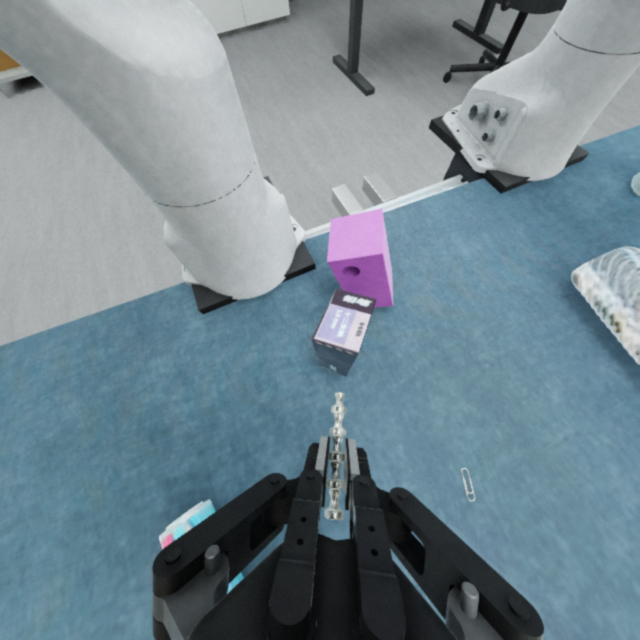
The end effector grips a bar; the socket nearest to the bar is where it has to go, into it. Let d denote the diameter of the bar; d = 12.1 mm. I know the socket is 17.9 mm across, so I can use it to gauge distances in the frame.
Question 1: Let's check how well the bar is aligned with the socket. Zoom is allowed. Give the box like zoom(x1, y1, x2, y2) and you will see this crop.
zoom(180, 220, 480, 520)
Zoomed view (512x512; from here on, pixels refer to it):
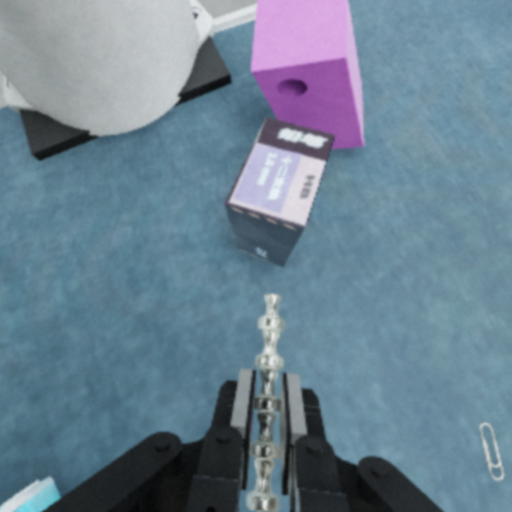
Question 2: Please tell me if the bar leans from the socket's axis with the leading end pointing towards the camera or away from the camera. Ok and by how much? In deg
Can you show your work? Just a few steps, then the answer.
If it were straight, the bar would be seen about 84° from end-on
It's seen about 75° from end-on
Its tail end leans 84 - 75 = 9° towards the camera, so its leading end points away from the camera
Answer: away, 9°
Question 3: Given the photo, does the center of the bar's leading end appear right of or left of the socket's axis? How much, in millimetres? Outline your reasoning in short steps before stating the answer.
Leading end at [272, 294], socket at [292, 88]
Gap along the axis ≈ 118.5 mm
Pushed straight in, it lands at [283, 82]
Its miss has a component of 8.6 px left
Scale that way ≈ 1.72 px/mm
Offset = 8.6 / 1.72 = 5.0 mm
Answer: left, 5.0 mm
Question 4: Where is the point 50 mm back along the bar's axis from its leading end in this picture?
[266, 418]
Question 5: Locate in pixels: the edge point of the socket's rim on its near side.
[292, 79]
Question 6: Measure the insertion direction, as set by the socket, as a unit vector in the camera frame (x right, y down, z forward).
[0.08, -0.92, 0.38]
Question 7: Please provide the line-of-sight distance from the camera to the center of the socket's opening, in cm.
24.7 cm
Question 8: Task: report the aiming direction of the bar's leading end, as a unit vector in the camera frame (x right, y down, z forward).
[0.09, -0.85, 0.52]
